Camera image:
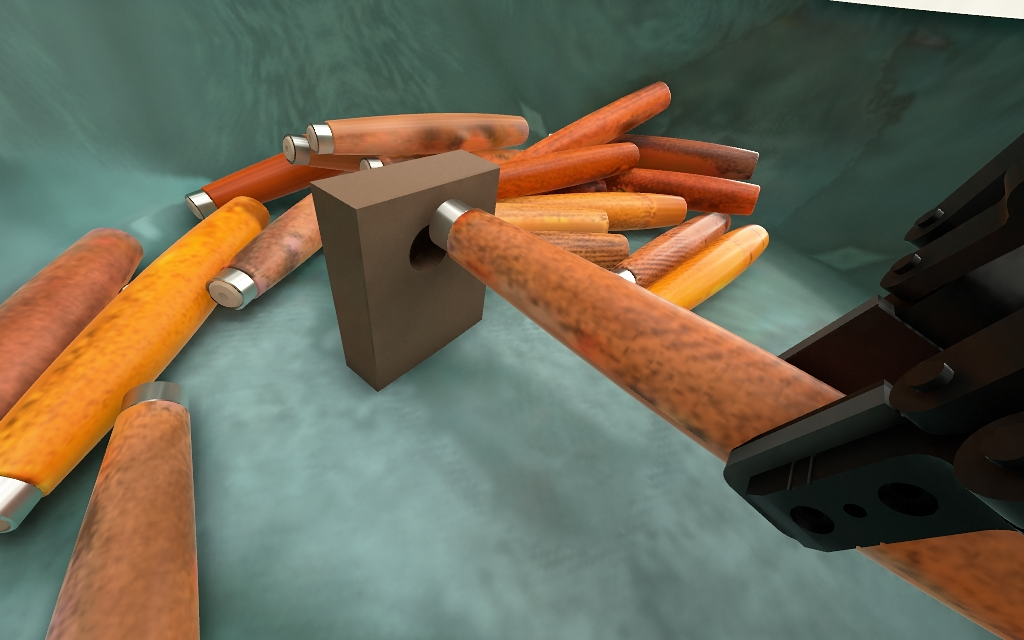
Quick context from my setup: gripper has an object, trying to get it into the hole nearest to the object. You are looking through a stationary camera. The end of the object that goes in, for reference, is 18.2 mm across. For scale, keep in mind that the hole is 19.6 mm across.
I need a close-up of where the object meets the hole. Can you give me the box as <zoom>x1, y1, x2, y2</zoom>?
<zoom>360, 100, 600, 340</zoom>
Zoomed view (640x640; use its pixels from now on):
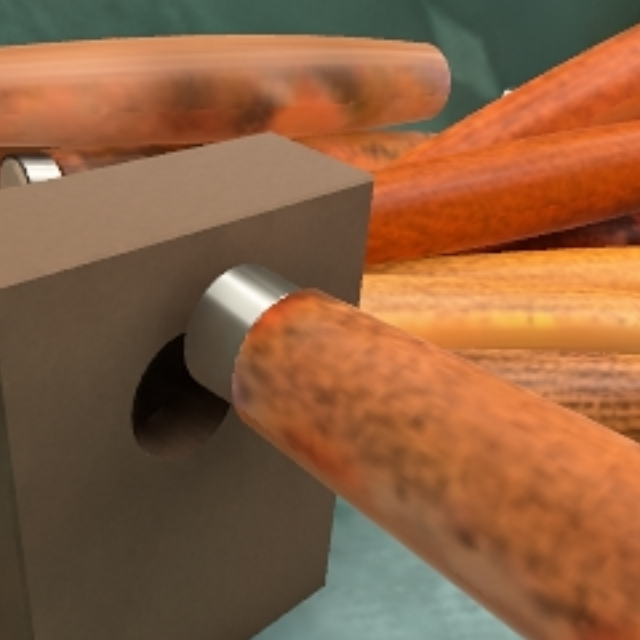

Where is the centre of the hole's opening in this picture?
(187, 396)

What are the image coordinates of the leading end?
(224, 321)

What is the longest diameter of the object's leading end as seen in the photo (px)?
129 px

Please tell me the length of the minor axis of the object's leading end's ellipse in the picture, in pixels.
79 px

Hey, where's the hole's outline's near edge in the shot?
(142, 374)

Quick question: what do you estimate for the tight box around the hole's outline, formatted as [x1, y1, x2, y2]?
[131, 328, 237, 460]

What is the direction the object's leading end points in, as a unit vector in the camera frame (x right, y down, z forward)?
[-0.77, -0.53, 0.35]

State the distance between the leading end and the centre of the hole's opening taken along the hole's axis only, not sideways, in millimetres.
1.8 mm

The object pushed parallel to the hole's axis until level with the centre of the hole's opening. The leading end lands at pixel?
(215, 316)

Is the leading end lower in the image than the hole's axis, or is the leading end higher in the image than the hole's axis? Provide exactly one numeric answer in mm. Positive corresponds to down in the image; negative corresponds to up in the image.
-11.3

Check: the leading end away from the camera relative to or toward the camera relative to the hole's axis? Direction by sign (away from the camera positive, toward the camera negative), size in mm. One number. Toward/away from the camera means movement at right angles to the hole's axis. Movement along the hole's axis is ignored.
-2.5

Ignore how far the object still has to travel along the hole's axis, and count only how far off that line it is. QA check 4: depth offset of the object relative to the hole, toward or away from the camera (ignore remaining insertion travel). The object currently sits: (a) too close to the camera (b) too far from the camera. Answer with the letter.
a

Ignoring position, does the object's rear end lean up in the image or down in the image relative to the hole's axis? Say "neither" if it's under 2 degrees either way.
Down

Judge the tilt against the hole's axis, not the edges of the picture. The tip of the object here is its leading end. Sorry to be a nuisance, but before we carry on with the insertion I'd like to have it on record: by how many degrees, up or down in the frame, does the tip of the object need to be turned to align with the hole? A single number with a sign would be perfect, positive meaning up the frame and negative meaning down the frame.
-3°

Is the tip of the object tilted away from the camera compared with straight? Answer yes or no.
no
